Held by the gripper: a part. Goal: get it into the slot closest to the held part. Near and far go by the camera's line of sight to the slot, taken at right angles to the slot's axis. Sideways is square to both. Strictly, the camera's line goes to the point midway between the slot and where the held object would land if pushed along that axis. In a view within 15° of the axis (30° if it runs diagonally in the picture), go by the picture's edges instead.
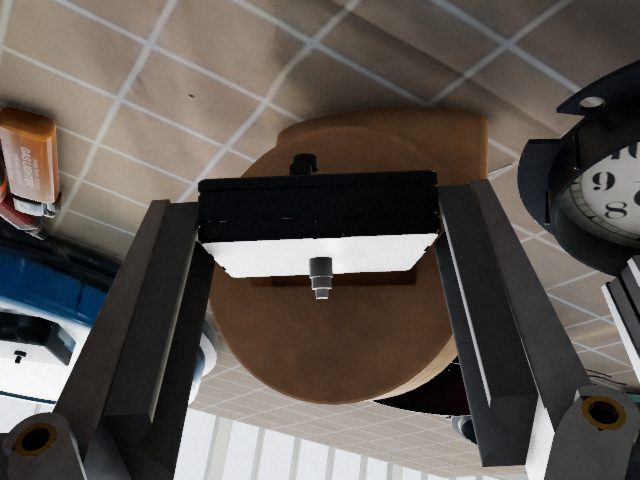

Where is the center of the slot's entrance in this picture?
[329, 259]
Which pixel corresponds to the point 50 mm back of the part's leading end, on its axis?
[318, 211]
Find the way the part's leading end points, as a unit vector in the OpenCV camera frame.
[0.00, 0.20, 0.98]
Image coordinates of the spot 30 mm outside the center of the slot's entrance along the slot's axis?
[296, 243]
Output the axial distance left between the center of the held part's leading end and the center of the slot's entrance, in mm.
17.6 mm
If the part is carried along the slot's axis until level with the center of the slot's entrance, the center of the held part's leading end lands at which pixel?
[337, 259]
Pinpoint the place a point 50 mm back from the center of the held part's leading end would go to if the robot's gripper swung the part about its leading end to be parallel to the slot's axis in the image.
[249, 215]
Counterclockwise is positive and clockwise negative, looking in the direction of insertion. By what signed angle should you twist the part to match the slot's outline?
-4°
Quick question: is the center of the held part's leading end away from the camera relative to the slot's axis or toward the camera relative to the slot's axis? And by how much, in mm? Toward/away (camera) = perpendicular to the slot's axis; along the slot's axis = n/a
toward, 2.5 mm
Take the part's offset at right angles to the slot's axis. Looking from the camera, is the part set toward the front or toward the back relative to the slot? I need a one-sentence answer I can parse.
It is set toward the front.
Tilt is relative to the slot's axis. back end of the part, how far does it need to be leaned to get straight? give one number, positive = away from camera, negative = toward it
+17°
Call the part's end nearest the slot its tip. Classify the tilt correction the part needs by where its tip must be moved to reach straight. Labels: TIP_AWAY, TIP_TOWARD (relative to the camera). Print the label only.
TIP_TOWARD
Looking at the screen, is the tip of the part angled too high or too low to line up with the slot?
Too low
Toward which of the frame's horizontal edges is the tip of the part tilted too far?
Toward the bottom edge
